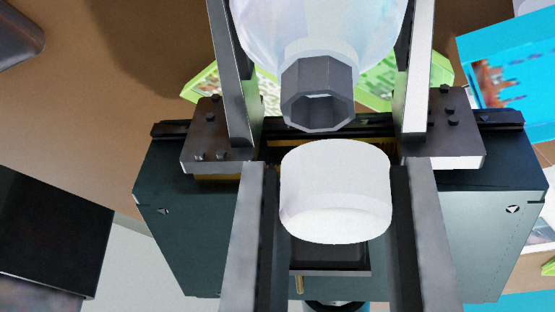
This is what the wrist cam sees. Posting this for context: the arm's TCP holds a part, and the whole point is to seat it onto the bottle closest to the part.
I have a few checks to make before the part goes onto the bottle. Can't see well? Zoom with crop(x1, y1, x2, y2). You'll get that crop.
crop(210, 10, 460, 260)
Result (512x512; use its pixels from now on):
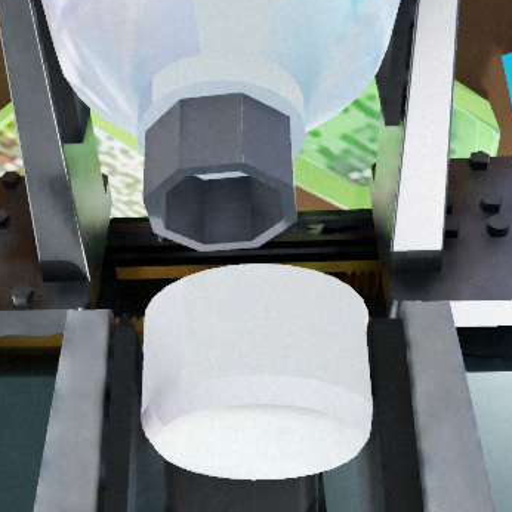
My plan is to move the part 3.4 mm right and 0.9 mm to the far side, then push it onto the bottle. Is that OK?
Not yet. That move goes the wrong way. Move the part 3.4 mm left and 0.9 mm to the far side. Then slide it straight on.
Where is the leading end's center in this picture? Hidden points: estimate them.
(254, 322)
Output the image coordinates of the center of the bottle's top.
(220, 210)
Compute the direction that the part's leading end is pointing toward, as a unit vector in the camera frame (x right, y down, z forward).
[0.04, -0.87, 0.50]
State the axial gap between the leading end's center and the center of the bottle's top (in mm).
14.3 mm
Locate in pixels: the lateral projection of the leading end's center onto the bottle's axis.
(220, 327)
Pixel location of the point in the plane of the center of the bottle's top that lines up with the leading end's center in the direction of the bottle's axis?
(252, 204)
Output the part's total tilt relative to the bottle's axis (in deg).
1°
